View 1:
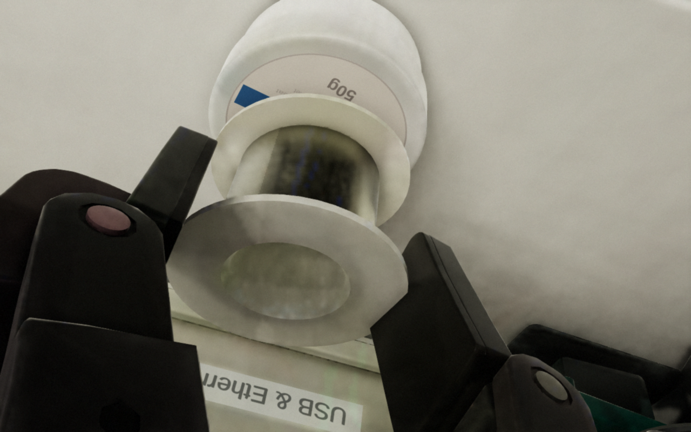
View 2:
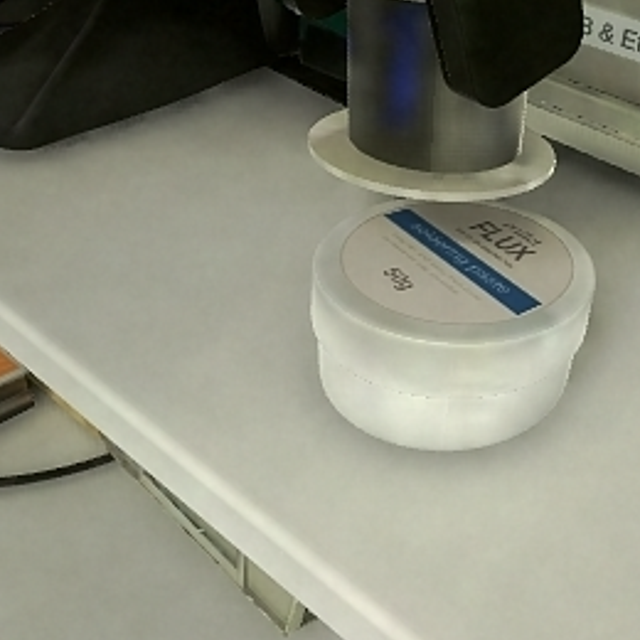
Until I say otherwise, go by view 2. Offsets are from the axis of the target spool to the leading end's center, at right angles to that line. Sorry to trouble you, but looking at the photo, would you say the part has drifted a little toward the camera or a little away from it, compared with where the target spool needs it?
toward
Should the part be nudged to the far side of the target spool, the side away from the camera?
Yes
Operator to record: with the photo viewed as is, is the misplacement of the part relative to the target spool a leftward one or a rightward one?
Leftward
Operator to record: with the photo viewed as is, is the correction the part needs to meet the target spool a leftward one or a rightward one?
Rightward
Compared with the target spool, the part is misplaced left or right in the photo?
Left
